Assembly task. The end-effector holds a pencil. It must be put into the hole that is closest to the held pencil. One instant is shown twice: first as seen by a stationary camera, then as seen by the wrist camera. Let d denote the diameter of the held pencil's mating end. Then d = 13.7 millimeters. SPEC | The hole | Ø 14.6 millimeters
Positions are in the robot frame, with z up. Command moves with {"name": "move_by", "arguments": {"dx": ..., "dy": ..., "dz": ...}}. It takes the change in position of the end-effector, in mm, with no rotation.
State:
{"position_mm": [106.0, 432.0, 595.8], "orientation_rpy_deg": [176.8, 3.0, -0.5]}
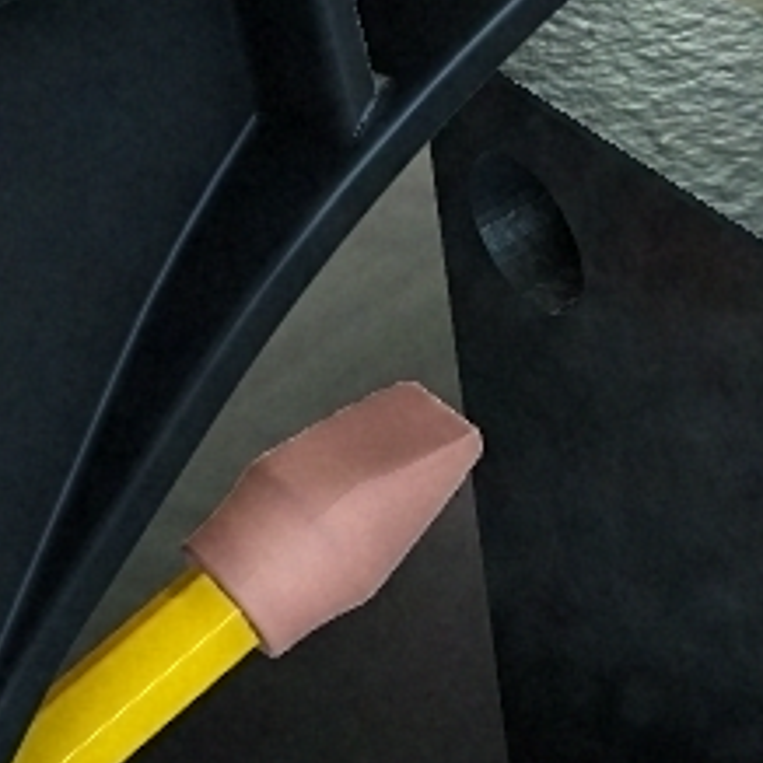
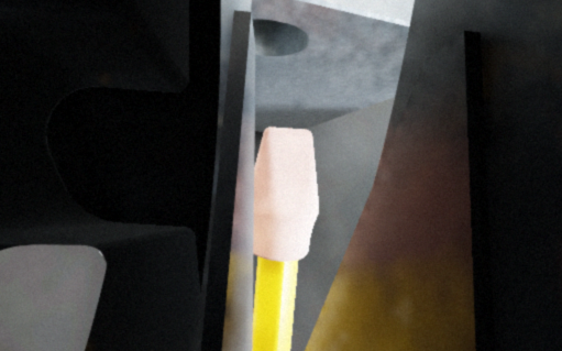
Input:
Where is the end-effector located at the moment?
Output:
[106.0, 432.0, 595.8]

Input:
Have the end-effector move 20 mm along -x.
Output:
{"name": "move_by", "arguments": {"dx": -20.0, "dy": 0.0, "dz": 0.0}}
